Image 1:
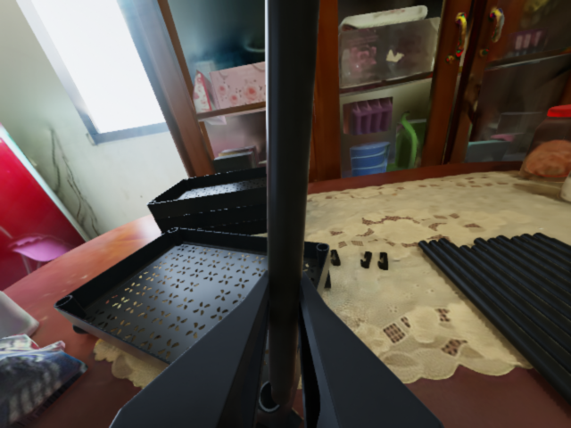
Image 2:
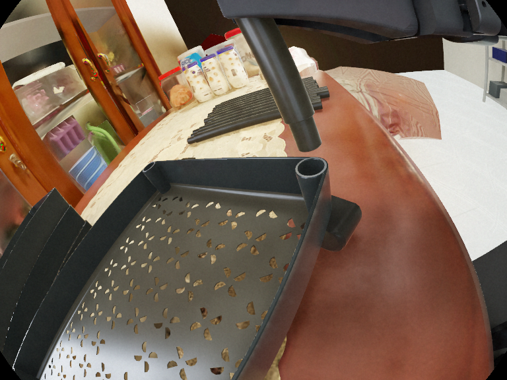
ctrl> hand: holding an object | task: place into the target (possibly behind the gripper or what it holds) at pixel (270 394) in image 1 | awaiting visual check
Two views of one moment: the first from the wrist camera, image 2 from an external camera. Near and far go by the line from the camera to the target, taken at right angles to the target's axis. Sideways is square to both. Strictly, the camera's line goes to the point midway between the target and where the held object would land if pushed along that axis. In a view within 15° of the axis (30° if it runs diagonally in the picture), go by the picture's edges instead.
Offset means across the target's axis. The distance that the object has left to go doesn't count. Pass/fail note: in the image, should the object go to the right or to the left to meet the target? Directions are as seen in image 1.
To the left

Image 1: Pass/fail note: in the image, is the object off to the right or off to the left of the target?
Off to the right

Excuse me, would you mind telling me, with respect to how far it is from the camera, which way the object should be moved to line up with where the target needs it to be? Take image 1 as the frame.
Farther from the camera

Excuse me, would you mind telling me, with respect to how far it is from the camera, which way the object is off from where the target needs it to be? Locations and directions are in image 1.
Too near the camera

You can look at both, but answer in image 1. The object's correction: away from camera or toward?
Away from the camera.

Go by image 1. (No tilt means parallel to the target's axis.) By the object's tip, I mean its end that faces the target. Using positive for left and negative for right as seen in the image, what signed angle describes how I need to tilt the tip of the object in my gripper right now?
-11°

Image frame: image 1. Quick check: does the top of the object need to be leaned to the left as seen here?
Yes.

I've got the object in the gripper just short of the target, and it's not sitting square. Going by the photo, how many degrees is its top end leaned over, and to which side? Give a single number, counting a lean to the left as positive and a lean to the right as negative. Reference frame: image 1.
-11°
